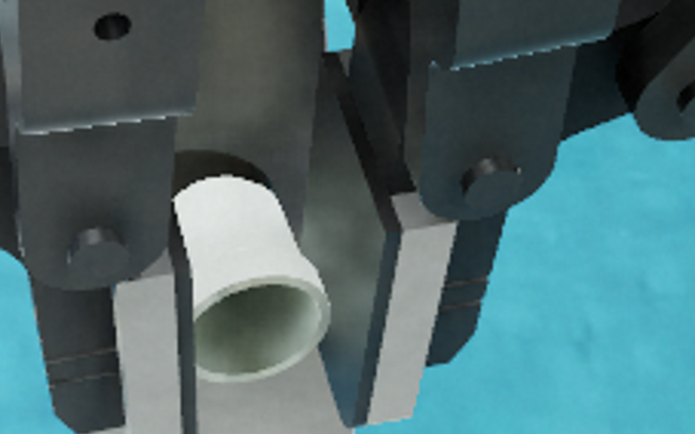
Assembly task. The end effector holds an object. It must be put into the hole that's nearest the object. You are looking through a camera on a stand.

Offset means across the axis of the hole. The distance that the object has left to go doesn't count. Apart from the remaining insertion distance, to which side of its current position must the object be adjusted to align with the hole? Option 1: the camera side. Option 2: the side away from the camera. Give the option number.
2

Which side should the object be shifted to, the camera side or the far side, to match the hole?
The far side, 3.6 mm.

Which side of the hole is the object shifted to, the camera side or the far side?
The camera side, 3.6 mm.

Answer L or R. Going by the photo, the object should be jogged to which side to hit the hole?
L

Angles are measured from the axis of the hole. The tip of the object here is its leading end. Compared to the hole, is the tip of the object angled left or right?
Left.

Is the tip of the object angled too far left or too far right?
Too far left

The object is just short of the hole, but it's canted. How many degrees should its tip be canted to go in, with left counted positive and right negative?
-6.9°

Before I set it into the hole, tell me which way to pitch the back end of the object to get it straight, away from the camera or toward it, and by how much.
Away from the camera by 3.5°

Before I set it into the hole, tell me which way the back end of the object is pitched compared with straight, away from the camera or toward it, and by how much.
Toward the camera by 3.5°

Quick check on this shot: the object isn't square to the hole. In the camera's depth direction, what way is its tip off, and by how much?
Away from the camera, 3.5°
